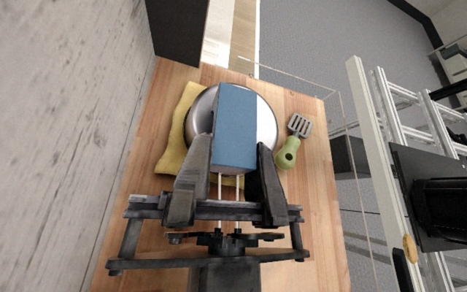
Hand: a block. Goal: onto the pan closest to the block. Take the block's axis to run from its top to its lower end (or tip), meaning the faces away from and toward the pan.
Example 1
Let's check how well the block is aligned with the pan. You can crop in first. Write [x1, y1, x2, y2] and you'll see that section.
[100, 30, 320, 250]
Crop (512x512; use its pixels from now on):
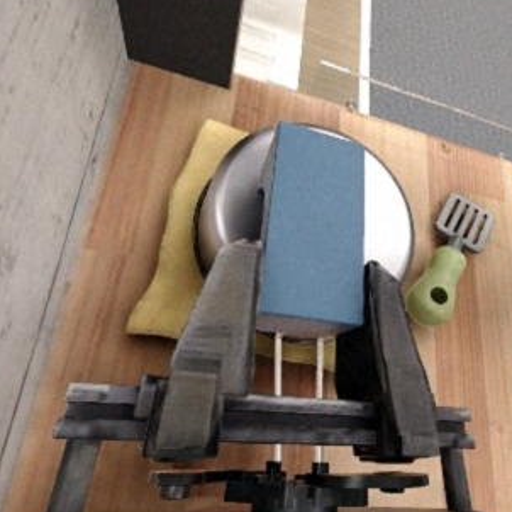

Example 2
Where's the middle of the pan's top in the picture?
[324, 212]

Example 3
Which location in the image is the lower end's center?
[291, 251]

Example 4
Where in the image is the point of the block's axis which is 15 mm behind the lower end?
[303, 235]

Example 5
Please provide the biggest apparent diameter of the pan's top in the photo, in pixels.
214 px

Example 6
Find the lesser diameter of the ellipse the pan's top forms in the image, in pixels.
180 px

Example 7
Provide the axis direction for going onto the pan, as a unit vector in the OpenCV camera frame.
[-0.32, 0.28, 0.90]

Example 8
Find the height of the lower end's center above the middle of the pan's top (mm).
1.4 mm

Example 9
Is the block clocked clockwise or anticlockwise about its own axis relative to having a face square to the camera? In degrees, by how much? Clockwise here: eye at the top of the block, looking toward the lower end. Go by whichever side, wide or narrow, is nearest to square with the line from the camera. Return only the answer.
anticlockwise, 31°

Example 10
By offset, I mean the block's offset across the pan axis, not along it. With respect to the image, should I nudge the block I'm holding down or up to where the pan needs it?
up
